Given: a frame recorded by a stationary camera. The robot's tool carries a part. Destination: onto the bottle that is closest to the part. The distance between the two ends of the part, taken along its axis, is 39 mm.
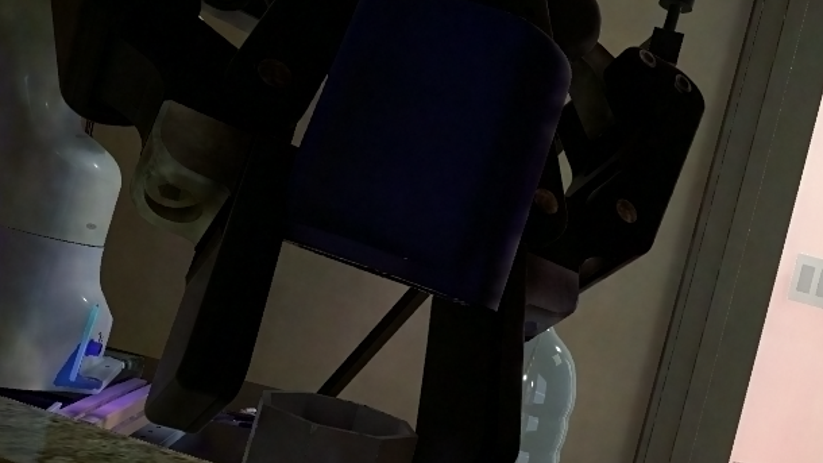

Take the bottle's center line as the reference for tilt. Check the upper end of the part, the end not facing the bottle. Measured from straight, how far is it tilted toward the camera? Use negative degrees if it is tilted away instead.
-2°

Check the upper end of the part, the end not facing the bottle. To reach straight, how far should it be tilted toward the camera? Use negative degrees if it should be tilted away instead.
2°

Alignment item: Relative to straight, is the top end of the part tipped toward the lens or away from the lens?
The top end is tipped 2° away from the lens.

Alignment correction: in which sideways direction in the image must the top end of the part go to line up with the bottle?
Left

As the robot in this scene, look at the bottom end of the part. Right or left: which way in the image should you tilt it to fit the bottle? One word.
right
